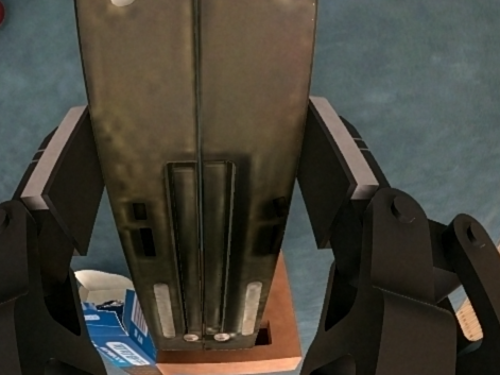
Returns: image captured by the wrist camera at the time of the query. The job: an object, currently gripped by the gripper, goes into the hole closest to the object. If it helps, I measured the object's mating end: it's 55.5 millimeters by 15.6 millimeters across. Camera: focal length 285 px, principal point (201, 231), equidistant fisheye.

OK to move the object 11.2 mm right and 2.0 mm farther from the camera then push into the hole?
Not yet. Tilt the object's rear end 5.1° left and 3.0° closer to the camera, pivoting on its leading end. Then make that move, and slide it straight in.

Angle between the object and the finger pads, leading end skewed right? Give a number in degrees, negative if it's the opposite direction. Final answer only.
-1.1
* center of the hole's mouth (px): (222, 335)
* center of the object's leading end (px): (203, 338)
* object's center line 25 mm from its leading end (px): (203, 316)
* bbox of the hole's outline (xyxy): [174, 319, 272, 348]
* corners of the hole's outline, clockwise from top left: (176, 324), (269, 319), (272, 344), (174, 348)
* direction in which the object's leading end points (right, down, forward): [0.02, 0.75, 0.66]
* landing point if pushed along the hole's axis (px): (204, 341)
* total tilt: 5.9°
